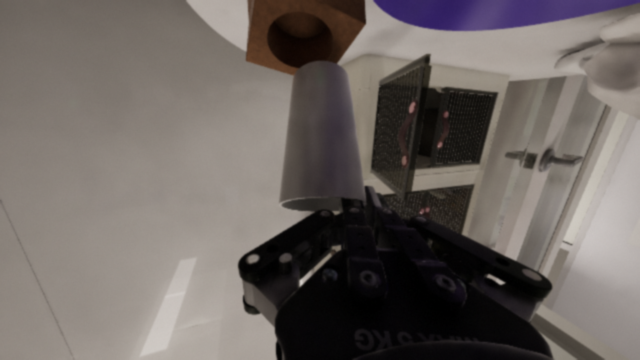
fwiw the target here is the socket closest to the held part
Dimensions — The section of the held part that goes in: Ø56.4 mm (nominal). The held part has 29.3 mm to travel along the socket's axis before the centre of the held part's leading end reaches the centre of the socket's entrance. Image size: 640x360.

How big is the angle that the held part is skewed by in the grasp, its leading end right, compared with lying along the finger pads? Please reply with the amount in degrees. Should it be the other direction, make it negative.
-3

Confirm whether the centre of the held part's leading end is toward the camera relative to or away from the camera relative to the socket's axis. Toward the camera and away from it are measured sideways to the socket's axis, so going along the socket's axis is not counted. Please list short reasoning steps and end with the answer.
Leading end at (320,84), socket at (300,44)
Gap along the axis ≈ 29.3 mm
Pushed straight in, it lands at (320,57)
Its miss has a component of 11.7 px away from the camera
Scale that way ≈ 0.89 px/mm
Offset = 11.7 / 0.89 = 13.1 mm
Final answer: away

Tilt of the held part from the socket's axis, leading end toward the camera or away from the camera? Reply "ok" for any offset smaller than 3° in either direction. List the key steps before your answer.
Leading end at (320,84)
50 mm back along its center line: (321,133)
If it were straight, that would be at (321,135)
The difference has a component of 2.4 px toward the camera
At about 0.48 px/mm, that's 2.4 / 0.48 = 5.0 mm
Its back end leans asin(5.0 / 50) = 6° that way, so its leading end points away from the camera
Final answer: away
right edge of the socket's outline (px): (333,45)
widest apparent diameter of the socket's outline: 67 px
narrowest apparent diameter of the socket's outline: 56 px
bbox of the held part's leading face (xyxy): [292, 60, 349, 102]
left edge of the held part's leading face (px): (292,83)
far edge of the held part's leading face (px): (319,103)
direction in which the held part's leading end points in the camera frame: [-0.01, -0.96, 0.29]
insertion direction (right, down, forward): [0.00, -0.98, 0.19]
